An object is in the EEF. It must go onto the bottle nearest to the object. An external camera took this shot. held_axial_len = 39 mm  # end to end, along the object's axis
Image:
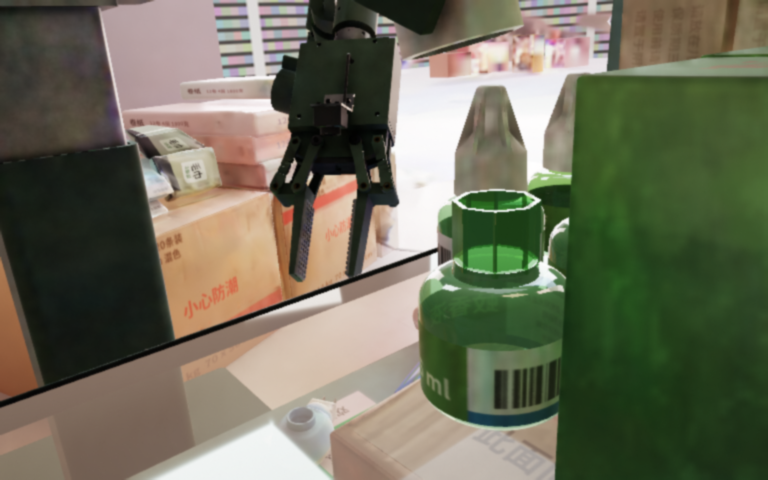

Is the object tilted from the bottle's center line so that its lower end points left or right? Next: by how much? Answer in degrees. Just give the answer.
right, 12°

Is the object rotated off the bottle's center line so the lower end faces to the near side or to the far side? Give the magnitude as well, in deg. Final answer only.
near side, 3°

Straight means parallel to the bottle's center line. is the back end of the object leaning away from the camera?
yes

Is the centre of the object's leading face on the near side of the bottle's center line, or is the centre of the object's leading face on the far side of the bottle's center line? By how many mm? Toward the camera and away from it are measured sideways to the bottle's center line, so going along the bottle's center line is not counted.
near side, 4.2 mm

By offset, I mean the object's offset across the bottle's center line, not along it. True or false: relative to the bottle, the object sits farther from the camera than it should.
False
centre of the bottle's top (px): (495,200)
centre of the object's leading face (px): (462,45)
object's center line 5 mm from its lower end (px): (456,21)
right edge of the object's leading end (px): (524,27)
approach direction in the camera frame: [0.05, 0.94, 0.33]
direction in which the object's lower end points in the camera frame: [0.26, 0.94, 0.23]

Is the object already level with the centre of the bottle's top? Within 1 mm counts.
no
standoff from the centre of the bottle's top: 36.5 mm
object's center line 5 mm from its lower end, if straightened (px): (461,20)
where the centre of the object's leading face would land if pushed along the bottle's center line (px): (463,205)
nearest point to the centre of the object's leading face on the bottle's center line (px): (497,42)
